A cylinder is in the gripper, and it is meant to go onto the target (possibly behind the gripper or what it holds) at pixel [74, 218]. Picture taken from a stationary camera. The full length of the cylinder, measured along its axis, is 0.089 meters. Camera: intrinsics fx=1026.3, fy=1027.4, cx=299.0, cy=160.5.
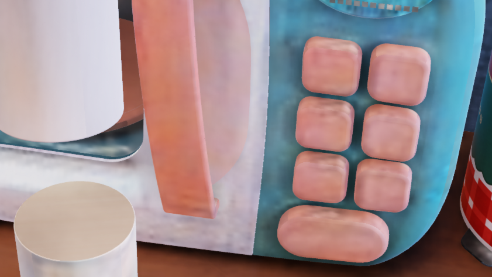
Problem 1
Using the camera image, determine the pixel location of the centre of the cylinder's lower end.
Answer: (58, 112)
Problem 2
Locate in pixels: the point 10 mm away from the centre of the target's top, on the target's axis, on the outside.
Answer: (72, 188)
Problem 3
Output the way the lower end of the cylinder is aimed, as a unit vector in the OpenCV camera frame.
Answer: [-0.03, 0.87, 0.50]
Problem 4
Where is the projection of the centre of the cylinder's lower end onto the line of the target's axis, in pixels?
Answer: (66, 122)
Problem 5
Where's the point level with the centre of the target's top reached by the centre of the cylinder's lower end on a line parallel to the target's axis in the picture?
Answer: (67, 208)
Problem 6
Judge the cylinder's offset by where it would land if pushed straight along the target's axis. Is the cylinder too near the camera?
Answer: No
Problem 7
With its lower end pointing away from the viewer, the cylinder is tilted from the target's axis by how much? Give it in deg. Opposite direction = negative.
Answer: -10
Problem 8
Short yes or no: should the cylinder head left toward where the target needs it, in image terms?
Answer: No
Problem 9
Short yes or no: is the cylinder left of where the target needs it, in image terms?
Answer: Yes
